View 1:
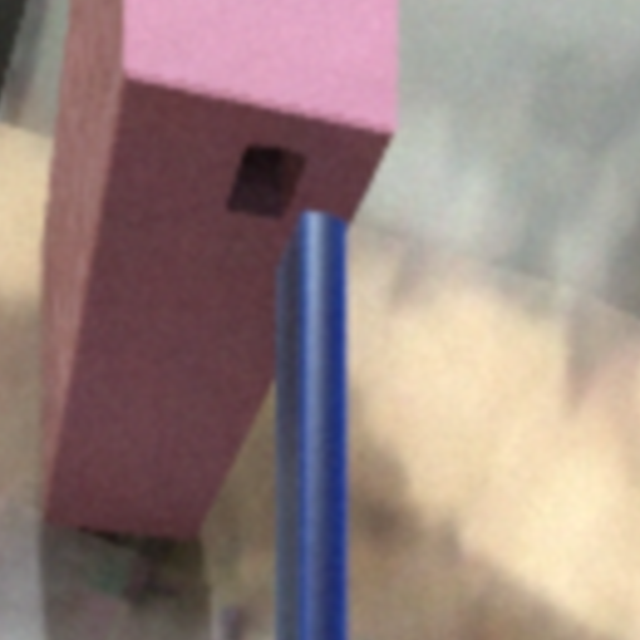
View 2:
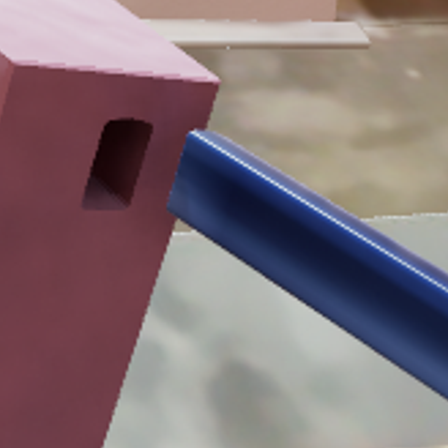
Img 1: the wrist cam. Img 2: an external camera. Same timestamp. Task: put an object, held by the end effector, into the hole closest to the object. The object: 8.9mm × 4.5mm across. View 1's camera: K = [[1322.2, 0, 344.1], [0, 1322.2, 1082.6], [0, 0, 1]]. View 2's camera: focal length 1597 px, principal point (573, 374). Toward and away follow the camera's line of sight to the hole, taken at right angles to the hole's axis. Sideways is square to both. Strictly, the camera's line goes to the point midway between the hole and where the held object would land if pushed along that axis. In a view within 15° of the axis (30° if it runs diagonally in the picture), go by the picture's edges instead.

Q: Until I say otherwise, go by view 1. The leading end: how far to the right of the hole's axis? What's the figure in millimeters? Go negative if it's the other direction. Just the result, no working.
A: +4.3
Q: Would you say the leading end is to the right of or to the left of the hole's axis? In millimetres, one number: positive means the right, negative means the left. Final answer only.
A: +4.3
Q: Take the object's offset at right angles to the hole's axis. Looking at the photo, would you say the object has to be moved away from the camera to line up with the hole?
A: Yes
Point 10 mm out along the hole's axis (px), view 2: (174, 212)
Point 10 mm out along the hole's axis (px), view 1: (265, 290)
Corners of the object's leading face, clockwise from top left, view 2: (187, 127), (224, 132), (200, 214), (163, 211)
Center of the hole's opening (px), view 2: (117, 164)
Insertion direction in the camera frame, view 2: [-0.69, -0.53, 0.50]
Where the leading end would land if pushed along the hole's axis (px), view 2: (155, 140)
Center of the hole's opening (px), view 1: (265, 182)
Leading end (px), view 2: (194, 171)
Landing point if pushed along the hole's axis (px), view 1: (311, 170)
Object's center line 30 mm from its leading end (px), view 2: (388, 296)
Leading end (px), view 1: (311, 244)
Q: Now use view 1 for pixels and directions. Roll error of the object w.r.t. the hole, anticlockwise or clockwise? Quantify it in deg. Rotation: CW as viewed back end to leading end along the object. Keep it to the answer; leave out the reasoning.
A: Clockwise, 2.8°
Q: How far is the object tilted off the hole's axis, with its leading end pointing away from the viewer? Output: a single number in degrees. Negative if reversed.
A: +6.0
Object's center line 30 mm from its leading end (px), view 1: (310, 554)
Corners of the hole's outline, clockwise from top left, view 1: (247, 140), (310, 153), (282, 221), (224, 210)
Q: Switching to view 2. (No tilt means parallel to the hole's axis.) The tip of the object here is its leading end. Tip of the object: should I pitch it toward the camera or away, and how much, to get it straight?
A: Toward, 4.2°
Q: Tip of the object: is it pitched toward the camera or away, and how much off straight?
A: Away, 4.2°
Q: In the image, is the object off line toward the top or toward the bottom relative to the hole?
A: Toward the top
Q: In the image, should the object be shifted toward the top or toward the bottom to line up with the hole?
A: Toward the bottom
